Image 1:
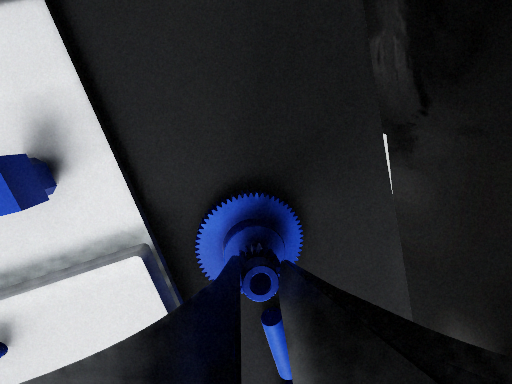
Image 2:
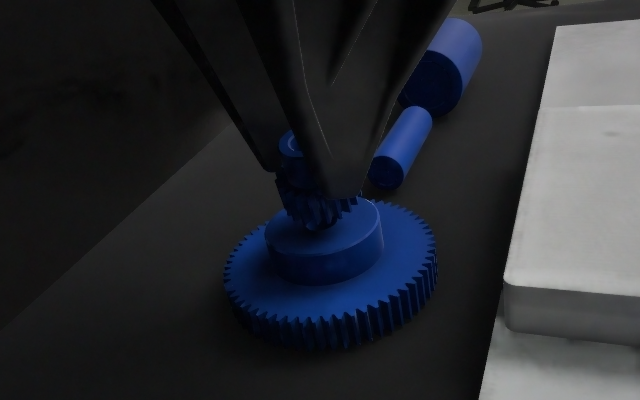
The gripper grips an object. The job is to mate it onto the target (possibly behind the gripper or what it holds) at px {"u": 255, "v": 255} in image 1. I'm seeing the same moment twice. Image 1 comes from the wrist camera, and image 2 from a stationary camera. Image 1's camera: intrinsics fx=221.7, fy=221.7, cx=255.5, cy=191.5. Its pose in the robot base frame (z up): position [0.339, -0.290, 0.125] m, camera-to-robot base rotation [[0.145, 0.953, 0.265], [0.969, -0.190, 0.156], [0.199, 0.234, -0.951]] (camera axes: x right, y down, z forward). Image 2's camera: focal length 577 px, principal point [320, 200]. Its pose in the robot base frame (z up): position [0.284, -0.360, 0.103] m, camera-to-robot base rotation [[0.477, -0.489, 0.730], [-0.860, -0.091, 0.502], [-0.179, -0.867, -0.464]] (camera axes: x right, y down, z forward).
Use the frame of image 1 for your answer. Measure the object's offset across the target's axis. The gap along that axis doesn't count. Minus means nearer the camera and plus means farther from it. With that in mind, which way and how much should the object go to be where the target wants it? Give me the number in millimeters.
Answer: -0.9 mm
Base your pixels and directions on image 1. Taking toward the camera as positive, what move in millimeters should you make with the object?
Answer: 0.9 mm
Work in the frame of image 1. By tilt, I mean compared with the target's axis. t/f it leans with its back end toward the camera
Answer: true
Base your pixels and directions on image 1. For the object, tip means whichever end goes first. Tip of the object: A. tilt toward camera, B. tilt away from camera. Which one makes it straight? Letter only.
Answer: A
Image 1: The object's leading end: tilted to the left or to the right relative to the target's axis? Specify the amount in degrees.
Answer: 1 degree right
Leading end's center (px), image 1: [255, 265]
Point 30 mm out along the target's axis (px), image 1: [270, 292]
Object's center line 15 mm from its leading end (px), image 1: [259, 278]
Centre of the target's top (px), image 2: [321, 221]
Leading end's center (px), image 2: [322, 197]
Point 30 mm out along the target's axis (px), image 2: [300, 124]
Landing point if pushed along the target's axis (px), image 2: [327, 220]
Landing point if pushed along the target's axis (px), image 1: [253, 257]
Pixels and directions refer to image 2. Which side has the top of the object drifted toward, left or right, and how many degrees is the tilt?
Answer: Left, 4°
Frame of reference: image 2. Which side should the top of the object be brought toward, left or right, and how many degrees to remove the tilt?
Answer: Right, 4°
